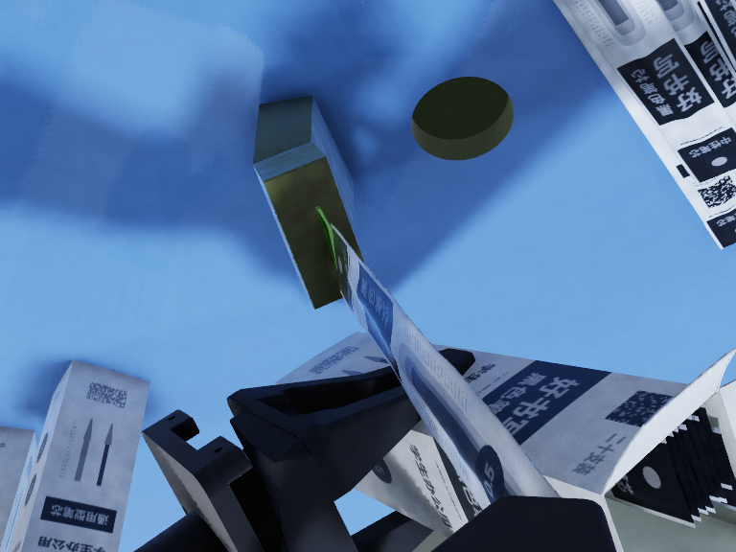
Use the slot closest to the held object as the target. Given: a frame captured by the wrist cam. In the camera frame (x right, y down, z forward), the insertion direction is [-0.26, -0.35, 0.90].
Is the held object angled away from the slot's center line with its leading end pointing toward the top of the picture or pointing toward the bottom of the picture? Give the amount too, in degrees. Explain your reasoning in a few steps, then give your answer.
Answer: Leading end at (335, 258)
50 mm back along its center line: (371, 307)
If it were straight, that would be at (375, 315)
The difference has a component of 8.6 px toward the top of the picture
At about 3.23 px/mm, that's 8.6 / 3.23 = 2.7 mm
Its tail end leans asin(2.7 / 50) = 3° that way, so its leading end points toward the bottom of the picture
Final answer: down, 3°

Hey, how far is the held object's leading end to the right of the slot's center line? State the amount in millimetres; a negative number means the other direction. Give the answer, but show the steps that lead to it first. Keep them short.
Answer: Leading end at (335, 258), slot at (334, 244)
Gap along the axis ≈ 5.1 mm
Pushed straight in, it lands at (332, 253)
Its miss has a component of 1.7 px left
Scale that way ≈ 2.81 px/mm
Offset = 1.7 / 2.81 = 0.6 mm
Final answer: -0.6

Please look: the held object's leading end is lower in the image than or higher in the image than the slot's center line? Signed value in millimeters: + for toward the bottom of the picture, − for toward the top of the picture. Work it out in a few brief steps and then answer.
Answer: Leading end at (335, 258), slot at (334, 244)
Gap along the axis ≈ 5.1 mm
Pushed straight in, it lands at (332, 253)
Its miss has a component of 9.1 px toward the bottom of the picture
Scale that way ≈ 2.71 px/mm
Offset = 9.1 / 2.71 = 3.4 mm
Final answer: 3.4

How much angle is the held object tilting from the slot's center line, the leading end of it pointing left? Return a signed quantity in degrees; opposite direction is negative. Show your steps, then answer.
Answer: Leading end at (335, 258)
50 mm back along its center line: (371, 307)
If it were straight, that would be at (375, 315)
The difference has a component of 3.5 px left
At about 3.41 px/mm, that's 3.5 / 3.41 = 1.0 mm
Its tail end leans asin(1.0 / 50) = 1° that way, so its leading end points right
Final answer: -1

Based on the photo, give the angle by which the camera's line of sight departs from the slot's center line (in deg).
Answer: 22°
